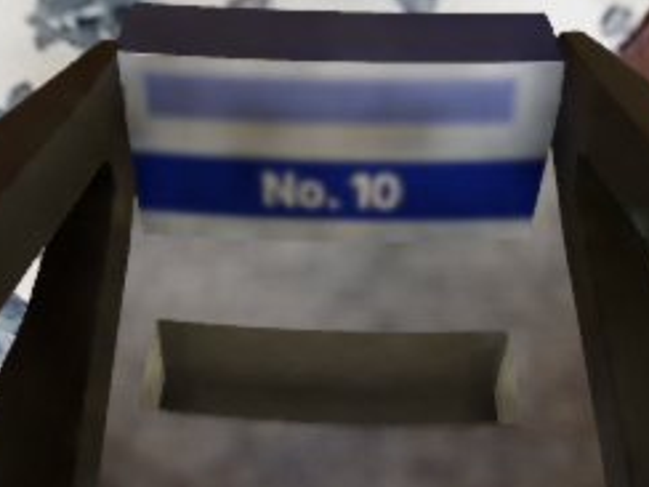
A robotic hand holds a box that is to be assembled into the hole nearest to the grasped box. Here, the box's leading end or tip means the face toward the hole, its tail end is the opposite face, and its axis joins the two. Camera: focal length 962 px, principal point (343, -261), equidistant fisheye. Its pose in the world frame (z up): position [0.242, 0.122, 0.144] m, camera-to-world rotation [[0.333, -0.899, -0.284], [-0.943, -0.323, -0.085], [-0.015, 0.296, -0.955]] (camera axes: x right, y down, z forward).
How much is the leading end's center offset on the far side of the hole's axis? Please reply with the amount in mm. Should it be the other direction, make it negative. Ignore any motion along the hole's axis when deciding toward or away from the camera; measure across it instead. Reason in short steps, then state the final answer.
Leading end at (336, 212), hole at (331, 376)
Gap along the axis ≈ 33.3 mm
Pushed straight in, it lands at (328, 357)
Its miss has a component of 18.4 px away from the camera
Scale that way ≈ 5.08 px/mm
Offset = 18.4 / 5.08 = 3.6 mm
So: 3.6
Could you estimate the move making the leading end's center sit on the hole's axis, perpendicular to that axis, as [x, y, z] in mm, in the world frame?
[0.1, -0.4, 3.6]
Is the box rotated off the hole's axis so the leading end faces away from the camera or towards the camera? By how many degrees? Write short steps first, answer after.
If it were straight, the box would be seen about 45° from end-on
It's seen about 50° from end-on
Its tail end leans 50 - 45 = 5° away from the camera, so its leading end points towards the camera
So: 5° towards
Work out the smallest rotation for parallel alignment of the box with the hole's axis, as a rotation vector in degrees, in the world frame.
[2, -5, -1]
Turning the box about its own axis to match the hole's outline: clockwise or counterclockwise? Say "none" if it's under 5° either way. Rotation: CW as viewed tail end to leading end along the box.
none
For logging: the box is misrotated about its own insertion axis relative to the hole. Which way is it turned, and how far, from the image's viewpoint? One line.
counterclockwise 2 degrees
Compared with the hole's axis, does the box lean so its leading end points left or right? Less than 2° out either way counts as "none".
none
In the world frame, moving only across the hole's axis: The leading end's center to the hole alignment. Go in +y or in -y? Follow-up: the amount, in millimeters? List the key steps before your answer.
Move right ≈ 0.5 mm, along [0.30, -0.95, 0.02]
Move away from the camera ≈ -3.6 mm, along [0.01, -0.02, -1.00]
y: 0.5 × -0.95 + -3.6 × -0.02 = -0.4 mm
So: 0.4 mm -y
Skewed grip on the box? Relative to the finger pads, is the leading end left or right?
left
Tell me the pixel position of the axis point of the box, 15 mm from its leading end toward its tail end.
(339, 121)
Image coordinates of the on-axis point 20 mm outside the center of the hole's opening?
(335, 296)
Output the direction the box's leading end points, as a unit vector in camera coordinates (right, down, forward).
[-0.03, 0.98, 0.21]
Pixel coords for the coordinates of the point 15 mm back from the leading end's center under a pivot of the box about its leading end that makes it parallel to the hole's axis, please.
(340, 128)
